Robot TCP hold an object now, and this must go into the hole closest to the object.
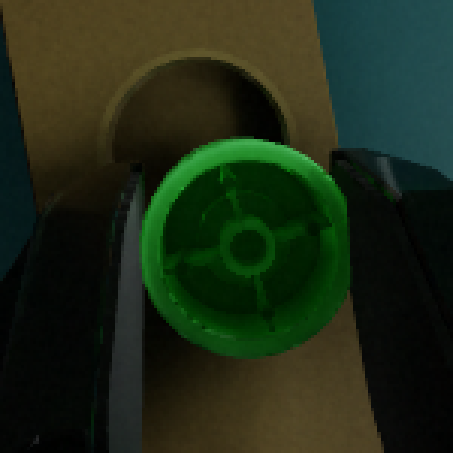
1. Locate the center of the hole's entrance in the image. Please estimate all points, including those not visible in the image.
(197, 150)
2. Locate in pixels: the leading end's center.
(241, 231)
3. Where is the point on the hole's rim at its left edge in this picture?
(105, 150)
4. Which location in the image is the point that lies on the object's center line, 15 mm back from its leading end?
(248, 248)
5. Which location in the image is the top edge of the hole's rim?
(198, 57)
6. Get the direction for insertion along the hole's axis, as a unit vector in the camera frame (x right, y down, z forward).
[-0.02, 0.02, 1.00]
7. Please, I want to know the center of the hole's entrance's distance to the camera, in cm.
11.9 cm
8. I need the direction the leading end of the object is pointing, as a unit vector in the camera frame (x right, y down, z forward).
[-0.03, 0.01, 1.00]
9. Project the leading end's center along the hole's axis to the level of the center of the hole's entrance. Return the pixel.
(239, 227)
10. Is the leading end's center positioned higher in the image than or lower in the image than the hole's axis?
lower
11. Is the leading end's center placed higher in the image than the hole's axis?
no
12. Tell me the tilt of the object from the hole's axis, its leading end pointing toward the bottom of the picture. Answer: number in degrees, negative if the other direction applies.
0
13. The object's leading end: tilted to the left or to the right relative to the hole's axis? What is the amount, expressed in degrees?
0 degrees
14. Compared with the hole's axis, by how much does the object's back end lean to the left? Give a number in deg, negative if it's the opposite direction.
0
